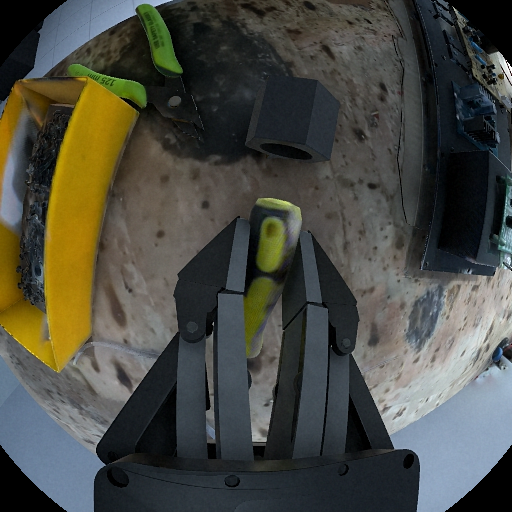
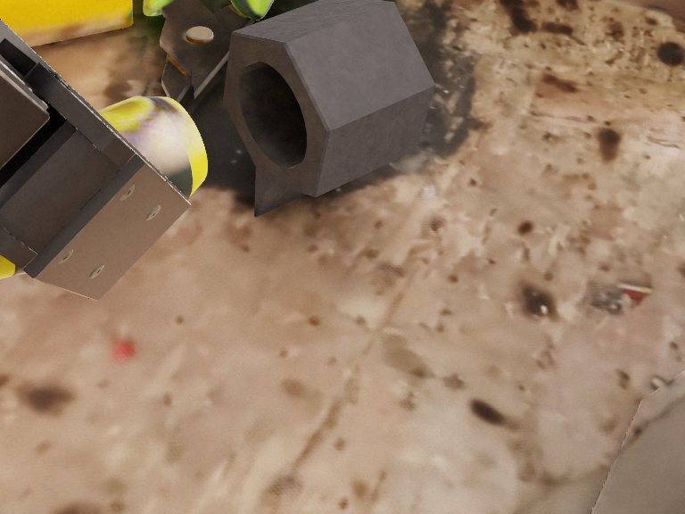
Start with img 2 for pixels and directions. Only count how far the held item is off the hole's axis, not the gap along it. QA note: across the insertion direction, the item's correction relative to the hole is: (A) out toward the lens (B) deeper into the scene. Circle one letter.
B
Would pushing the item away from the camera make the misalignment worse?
No
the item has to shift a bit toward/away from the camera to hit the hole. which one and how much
away, 4 mm
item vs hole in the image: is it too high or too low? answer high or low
high
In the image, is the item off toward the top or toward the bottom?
Top
